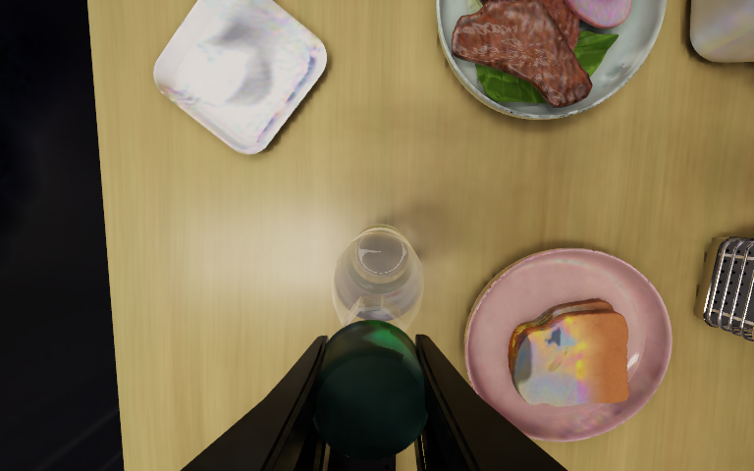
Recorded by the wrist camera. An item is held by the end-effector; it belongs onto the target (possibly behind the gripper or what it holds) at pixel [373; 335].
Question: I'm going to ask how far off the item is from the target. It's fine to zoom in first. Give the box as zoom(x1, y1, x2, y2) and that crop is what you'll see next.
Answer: zoom(280, 300, 450, 470)
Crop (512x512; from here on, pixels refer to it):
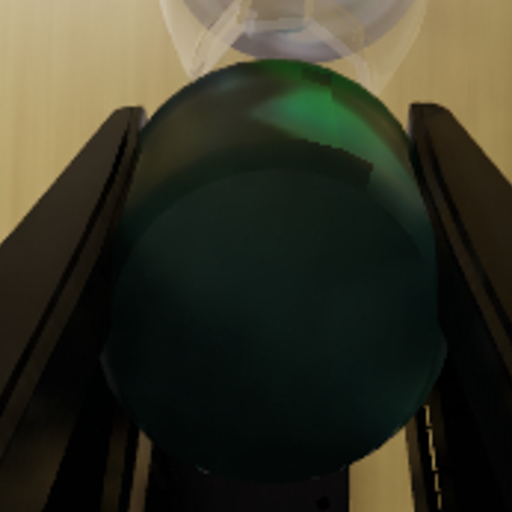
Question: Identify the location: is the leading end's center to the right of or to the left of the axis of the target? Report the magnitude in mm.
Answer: 0 mm
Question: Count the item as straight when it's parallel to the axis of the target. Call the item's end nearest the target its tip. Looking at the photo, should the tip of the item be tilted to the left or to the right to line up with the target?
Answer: To the right.
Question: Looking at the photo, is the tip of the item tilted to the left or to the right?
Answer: To the left.
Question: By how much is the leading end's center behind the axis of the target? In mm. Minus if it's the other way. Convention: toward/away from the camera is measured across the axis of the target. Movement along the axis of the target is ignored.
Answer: 0
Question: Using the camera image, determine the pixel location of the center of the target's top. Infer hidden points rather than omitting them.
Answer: x=281, y=105
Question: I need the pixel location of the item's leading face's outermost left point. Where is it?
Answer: x=116, y=199
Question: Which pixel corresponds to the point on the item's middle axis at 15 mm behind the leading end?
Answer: x=274, y=301
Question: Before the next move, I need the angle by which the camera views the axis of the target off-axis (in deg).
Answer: 24.7°
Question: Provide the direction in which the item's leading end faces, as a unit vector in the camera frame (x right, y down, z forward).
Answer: [-0.04, -0.07, 1.00]
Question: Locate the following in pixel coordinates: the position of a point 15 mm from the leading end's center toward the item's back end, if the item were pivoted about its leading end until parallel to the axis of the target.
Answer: x=263, y=307
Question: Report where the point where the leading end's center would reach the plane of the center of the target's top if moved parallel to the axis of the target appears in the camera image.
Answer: x=281, y=105
